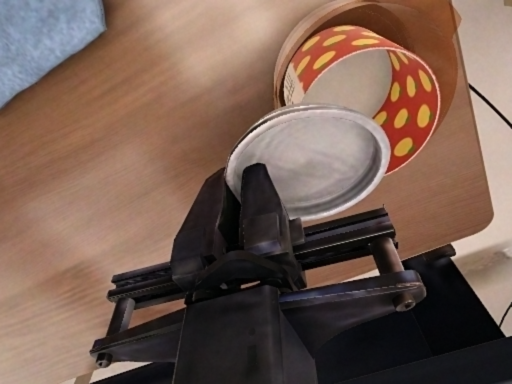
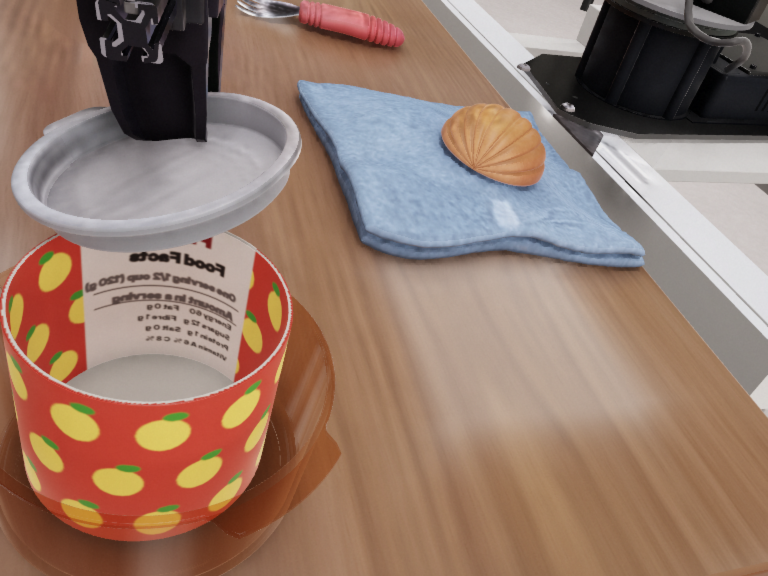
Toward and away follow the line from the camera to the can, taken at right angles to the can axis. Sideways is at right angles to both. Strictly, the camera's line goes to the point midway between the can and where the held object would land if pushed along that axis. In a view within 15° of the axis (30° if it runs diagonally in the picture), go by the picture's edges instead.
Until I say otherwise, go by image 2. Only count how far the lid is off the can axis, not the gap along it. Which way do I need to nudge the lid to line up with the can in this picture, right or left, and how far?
Left, 2 mm
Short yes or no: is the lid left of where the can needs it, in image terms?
No
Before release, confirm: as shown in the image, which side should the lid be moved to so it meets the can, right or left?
Left
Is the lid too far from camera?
Yes
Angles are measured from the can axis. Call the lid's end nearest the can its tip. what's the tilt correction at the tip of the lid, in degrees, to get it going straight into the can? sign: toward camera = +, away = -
-4°
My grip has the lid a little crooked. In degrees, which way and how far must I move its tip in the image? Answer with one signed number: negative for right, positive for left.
17°
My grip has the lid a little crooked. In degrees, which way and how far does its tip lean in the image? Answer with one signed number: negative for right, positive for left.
-17°
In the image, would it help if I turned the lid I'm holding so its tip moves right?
No
